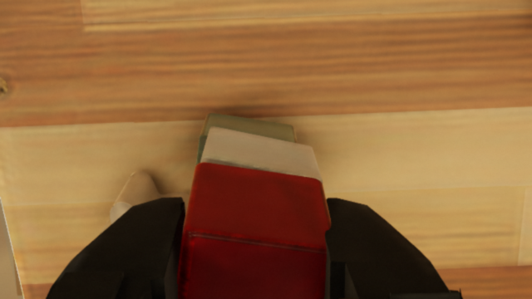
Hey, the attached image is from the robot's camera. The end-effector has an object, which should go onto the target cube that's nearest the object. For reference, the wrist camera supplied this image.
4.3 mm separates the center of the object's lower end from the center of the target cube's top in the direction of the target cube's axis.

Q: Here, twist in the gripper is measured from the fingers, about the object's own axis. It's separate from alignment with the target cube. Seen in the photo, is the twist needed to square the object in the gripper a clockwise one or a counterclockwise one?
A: It's a counterclockwise twist.
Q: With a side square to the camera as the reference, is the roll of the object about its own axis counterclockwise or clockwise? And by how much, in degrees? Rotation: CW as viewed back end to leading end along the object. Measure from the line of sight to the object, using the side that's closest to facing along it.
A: 8 deg clockwise
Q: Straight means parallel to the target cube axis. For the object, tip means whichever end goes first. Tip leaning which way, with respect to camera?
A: Toward the camera.
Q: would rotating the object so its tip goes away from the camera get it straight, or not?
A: yes
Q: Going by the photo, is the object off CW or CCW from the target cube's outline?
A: It's off 3° CCW.
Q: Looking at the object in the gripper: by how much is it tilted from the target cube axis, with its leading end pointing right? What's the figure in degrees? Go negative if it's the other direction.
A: 0
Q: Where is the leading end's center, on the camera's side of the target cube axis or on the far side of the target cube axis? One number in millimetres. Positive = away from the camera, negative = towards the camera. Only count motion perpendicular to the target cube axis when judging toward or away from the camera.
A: -1.9
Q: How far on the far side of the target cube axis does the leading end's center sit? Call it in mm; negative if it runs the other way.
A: -1.9
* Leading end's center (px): x=250, y=223
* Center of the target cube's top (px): x=250, y=222
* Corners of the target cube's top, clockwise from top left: x=200, y=155, x=325, y=180, x=297, y=285, x=179, y=263
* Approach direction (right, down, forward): [-0.01, -0.31, 0.95]
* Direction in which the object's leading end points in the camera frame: [-0.01, -0.43, 0.90]
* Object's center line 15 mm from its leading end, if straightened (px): x=249, y=252
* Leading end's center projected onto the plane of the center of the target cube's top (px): x=250, y=215
